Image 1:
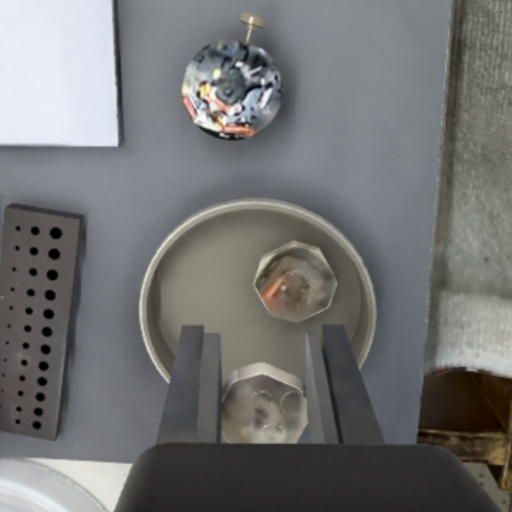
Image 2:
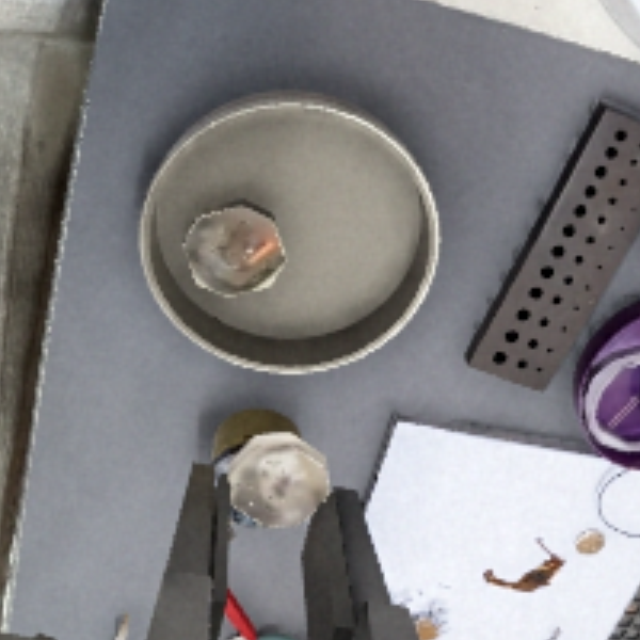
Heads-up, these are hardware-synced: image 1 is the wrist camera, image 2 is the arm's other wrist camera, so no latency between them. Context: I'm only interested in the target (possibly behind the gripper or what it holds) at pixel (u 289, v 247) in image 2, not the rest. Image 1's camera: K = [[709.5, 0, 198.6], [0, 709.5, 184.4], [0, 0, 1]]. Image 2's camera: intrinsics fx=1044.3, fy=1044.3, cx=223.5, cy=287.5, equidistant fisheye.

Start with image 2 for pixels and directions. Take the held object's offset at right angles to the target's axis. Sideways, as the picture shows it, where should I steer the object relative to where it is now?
Further right
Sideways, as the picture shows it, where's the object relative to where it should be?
Too far left
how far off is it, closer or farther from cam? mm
farther, 10.0 mm
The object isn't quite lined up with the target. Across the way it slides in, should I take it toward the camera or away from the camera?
toward
